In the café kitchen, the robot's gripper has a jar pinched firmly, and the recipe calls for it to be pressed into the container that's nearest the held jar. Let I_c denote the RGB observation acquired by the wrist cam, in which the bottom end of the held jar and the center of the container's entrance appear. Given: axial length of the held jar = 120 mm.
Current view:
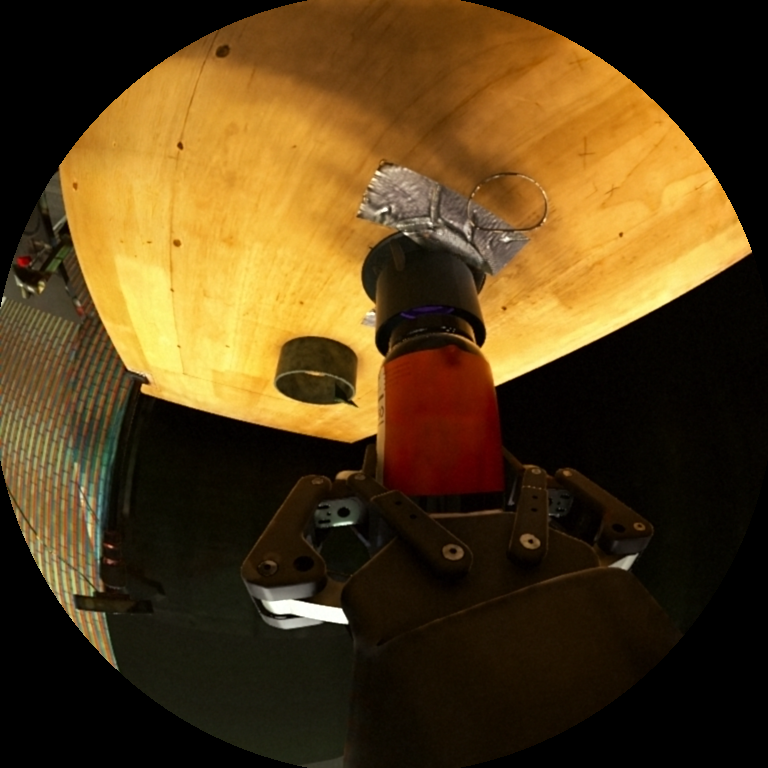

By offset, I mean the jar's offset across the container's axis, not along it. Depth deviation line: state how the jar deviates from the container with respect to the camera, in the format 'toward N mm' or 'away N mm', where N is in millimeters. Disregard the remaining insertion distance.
toward 9.8 mm
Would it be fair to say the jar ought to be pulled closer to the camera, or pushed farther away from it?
pushed
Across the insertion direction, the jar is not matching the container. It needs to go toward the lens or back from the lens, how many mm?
Back from the lens, 9.8 mm.
